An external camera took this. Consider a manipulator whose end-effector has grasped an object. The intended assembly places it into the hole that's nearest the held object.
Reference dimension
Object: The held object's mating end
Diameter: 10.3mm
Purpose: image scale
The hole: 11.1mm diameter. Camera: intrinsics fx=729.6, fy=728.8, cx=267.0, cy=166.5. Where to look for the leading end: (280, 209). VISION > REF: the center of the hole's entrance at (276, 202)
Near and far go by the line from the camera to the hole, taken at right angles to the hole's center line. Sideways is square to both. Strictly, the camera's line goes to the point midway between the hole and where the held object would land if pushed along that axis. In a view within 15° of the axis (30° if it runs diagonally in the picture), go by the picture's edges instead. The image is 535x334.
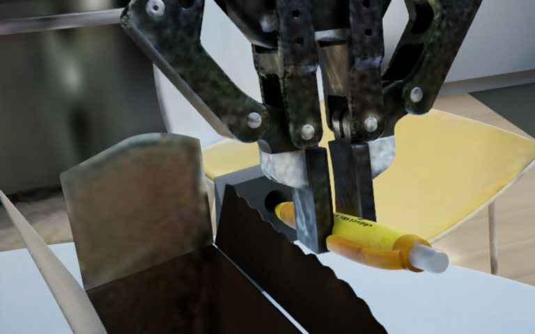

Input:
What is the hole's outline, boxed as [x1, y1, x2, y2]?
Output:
[264, 190, 288, 214]
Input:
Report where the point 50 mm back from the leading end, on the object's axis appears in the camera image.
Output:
(320, 223)
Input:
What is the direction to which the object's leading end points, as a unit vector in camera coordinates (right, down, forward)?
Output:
[-0.30, -0.05, 0.95]
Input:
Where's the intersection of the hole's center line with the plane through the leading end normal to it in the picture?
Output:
(276, 202)
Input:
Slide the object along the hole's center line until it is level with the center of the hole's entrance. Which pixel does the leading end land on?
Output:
(279, 209)
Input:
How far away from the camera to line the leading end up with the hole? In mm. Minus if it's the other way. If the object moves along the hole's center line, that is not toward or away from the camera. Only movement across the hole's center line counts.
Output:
-2.7
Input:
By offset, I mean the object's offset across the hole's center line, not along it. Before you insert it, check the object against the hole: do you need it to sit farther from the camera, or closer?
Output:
Closer
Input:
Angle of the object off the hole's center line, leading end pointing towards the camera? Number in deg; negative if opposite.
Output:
0.3
